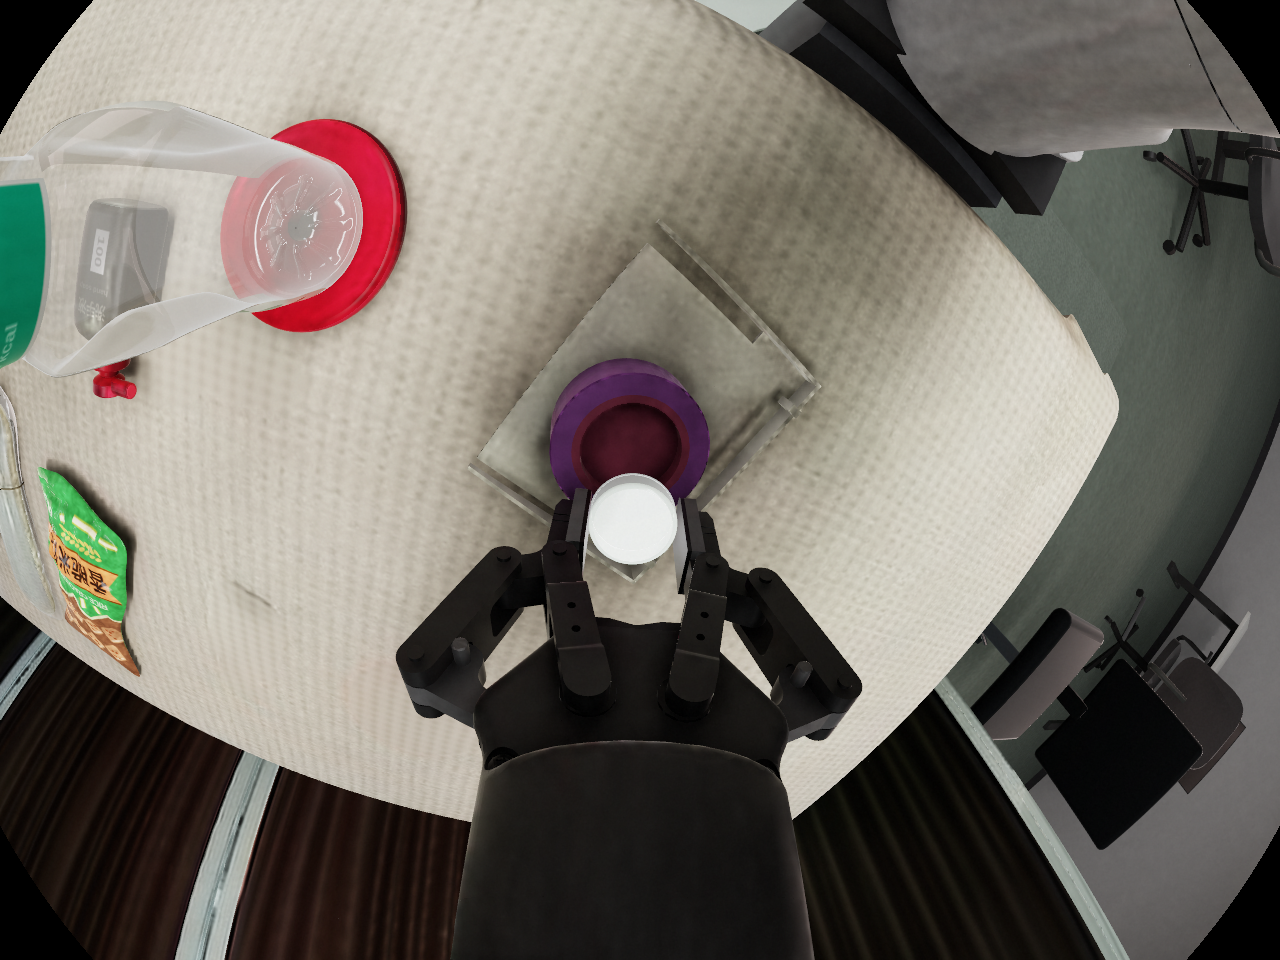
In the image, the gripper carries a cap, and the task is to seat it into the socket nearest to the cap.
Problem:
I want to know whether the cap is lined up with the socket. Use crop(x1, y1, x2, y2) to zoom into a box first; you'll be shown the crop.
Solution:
crop(520, 370, 800, 650)
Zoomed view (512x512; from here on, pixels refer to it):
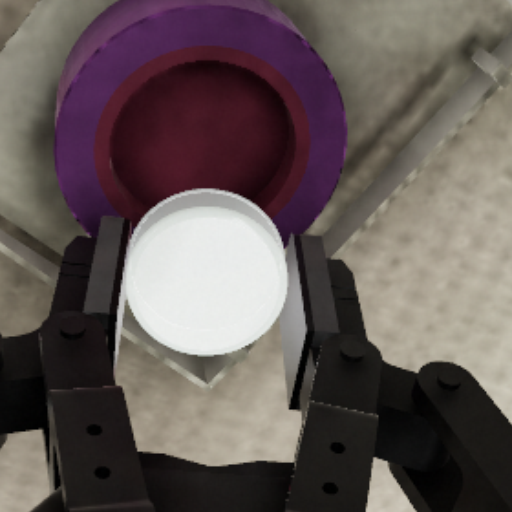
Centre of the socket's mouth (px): [203, 150]
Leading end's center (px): [205, 263]
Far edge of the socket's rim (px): [225, 229]
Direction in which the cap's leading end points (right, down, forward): [-0.02, -0.33, 0.94]
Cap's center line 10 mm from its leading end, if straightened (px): [211, 285]
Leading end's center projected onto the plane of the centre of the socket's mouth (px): [203, 253]
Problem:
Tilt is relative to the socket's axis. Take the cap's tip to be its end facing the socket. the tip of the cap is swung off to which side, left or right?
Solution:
right
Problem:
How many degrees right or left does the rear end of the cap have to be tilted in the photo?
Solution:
5° right.
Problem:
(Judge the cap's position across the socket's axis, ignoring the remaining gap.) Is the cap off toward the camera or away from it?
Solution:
away
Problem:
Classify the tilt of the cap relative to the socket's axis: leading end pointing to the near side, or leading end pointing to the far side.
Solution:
Far side
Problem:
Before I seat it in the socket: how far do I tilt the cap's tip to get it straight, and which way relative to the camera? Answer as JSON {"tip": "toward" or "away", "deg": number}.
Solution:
{"tip": "toward", "deg": 9}
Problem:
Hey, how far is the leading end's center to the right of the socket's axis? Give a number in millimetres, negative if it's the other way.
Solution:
-7
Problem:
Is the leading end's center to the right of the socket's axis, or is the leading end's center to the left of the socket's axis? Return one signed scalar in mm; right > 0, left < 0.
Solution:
-7
